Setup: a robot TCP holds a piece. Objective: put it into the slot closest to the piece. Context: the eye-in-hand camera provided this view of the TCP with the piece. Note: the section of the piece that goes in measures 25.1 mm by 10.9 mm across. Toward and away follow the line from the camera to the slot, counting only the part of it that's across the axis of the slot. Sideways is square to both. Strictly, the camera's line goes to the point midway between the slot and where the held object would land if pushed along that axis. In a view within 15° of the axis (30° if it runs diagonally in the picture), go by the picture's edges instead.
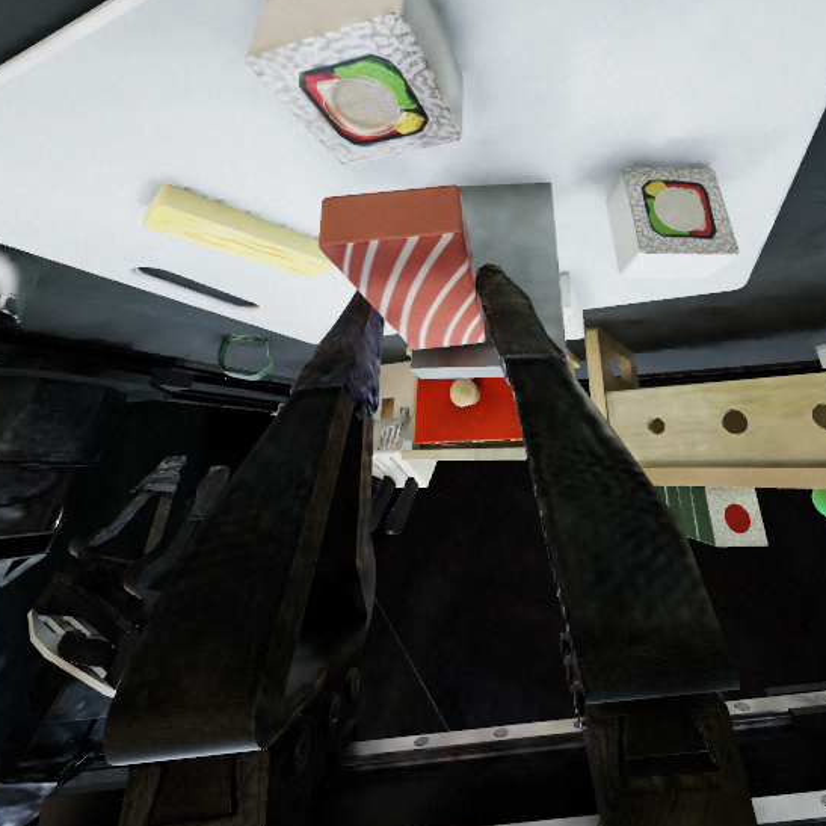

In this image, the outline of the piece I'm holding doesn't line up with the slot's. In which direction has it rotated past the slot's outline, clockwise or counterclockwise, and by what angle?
Counterclockwise, 5°.
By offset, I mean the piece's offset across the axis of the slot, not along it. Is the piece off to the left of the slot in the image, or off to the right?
It's off to the left.
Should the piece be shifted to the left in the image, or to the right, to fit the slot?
It should be shifted to the right.
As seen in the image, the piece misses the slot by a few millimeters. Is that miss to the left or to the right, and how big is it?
To the left, 8.9 mm
